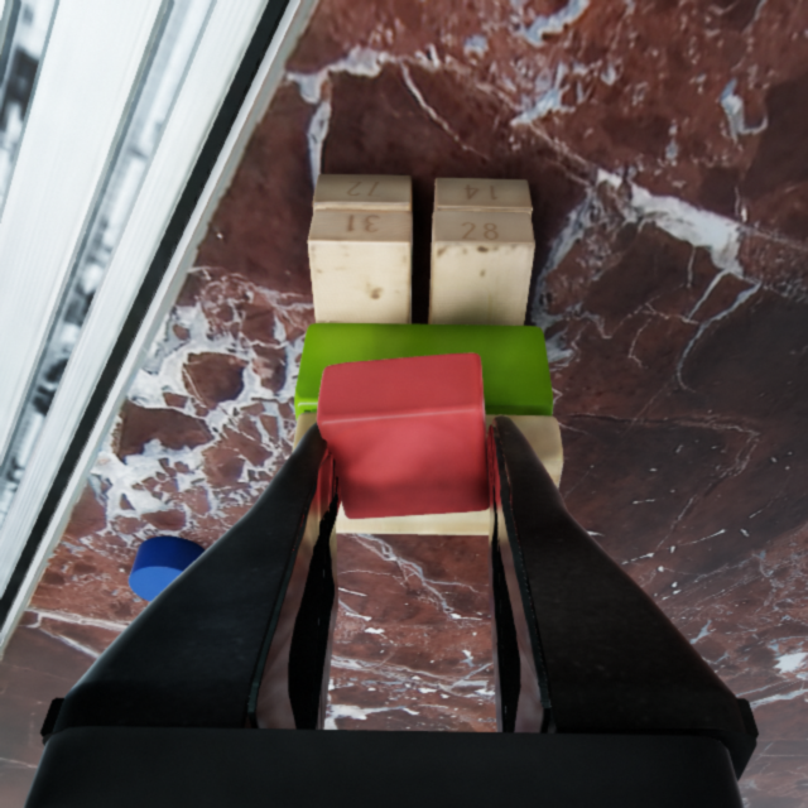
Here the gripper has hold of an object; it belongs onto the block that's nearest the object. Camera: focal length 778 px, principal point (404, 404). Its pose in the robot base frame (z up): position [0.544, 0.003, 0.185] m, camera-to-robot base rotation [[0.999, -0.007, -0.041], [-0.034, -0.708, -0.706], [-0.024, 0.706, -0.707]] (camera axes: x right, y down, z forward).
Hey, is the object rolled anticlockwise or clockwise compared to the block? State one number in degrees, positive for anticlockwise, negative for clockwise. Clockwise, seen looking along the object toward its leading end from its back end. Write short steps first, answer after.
Across its leading end, its midline runs from (337, 417) to (484, 406)
Matched to the block, that would run from (336, 411) to (484, 412)
So it's rolled about 7° anticlockwise
So: 7
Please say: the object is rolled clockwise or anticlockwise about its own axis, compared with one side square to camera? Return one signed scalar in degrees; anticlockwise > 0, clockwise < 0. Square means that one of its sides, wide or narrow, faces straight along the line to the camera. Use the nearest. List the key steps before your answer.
Across its leading end, its midline runs from (337, 417) to (484, 406)
Square to the camera, that would run from (336, 410) to (484, 413)
So it's rolled about 8° anticlockwise
So: 8
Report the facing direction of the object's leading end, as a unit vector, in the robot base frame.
[0.00, 0.01, -1.00]
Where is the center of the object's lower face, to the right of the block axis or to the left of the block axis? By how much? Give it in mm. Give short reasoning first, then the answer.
Leading end at (410, 412), block at (426, 500)
Gap along the axis ≈ 0.8 mm
Pushed straight on, it lands at (410, 409)
Its miss has a component of 17.4 px to the left
Scale that way ≈ 4.61 px/mm
Offset = 17.4 / 4.61 = 3.8 mm
So: 3.8 mm left
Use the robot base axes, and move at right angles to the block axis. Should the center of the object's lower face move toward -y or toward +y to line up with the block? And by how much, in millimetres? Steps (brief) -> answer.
Move to the right ≈ 3.8 mm, along [1.00, -0.03, 0.00]
Move further from the camera ≈ 30.0 mm, along [-0.03, -1.00, 0.00]
y: 3.8 × -0.03 + 30.0 × -1.0 = -30.1 mm
So: 30.1 mm -y
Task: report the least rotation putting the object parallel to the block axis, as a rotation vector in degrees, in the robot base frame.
[-1, 0, 0]
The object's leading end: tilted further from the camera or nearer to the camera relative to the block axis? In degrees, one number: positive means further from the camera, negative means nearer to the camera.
-1
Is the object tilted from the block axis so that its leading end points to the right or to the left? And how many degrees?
0 degrees
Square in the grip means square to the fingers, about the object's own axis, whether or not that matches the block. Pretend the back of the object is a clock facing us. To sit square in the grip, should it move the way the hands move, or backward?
It should move the way the hands move, 7°.
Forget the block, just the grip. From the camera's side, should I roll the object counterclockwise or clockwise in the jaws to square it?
clockwise
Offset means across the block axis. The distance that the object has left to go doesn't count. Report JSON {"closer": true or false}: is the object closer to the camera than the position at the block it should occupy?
{"closer": true}
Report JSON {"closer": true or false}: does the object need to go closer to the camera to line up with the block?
{"closer": false}
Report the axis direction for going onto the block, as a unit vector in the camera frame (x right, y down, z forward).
[0.02, -0.71, 0.71]
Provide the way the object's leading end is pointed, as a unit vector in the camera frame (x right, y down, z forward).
[0.02, -0.72, 0.70]
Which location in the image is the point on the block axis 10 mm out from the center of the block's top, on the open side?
(426, 536)
